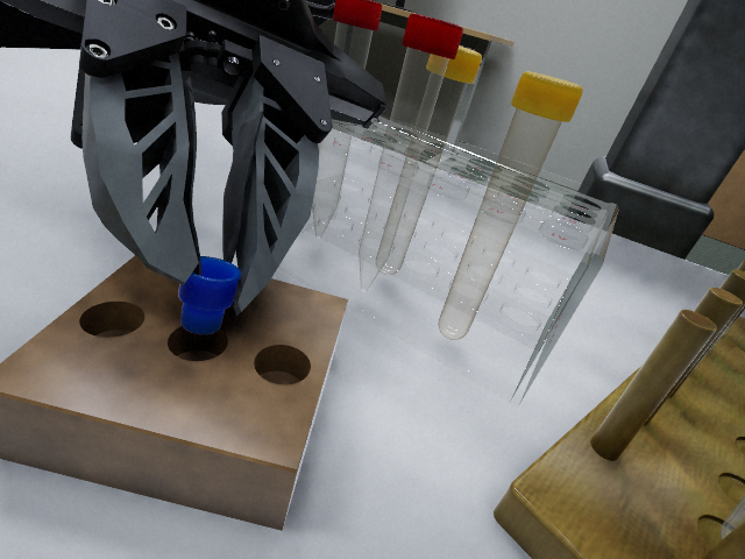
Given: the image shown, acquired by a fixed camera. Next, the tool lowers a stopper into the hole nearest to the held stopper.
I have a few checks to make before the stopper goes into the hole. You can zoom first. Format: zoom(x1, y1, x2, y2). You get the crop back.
zoom(140, 260, 270, 390)
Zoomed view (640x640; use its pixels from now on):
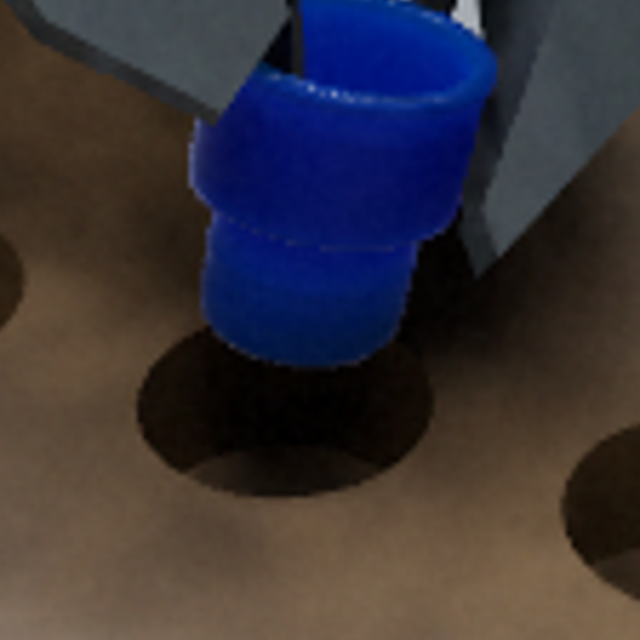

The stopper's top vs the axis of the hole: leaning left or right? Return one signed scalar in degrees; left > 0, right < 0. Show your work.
Leading end at (298, 325)
10 mm back along its center line: (326, 184)
If it were straight, that would be at (304, 196)
The difference has a component of 21.4 px right
At about 17.83 px/mm, that's 21.4 / 17.83 = 1.2 mm
Its top leans asin(1.2 / 10) = 7° that way, so its leading end points left
Final answer: -7

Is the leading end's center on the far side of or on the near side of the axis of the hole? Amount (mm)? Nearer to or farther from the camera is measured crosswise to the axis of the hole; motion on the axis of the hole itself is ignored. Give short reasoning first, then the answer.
Leading end at (298, 325), hole at (288, 400)
Gap along the axis ≈ 4.6 mm
Pushed straight in, it lands at (295, 381)
Its miss has a component of 18.3 px to the far side
Scale that way ≈ 10.74 px/mm
Offset = 18.3 / 10.74 = 1.7 mm
Final answer: far side, 1.7 mm

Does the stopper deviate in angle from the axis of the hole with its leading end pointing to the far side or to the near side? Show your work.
Leading end at (298, 325)
10 mm back along its center line: (326, 184)
If it were straight, that would be at (304, 196)
The difference has a component of 15.7 px to the far side
At about 10.03 px/mm, that's 15.7 / 10.03 = 1.6 mm
Its top leans asin(1.6 / 10) = 9° that way, so its leading end points to the near side
Final answer: near side
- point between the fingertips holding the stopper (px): (334, 215)
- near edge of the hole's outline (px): (283, 498)
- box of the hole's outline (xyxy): [137, 311, 432, 498]
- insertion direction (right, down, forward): [-0.24, 0.82, 0.52]
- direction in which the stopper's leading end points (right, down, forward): [-0.30, 0.89, 0.34]
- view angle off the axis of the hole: 48°
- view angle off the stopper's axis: 59°
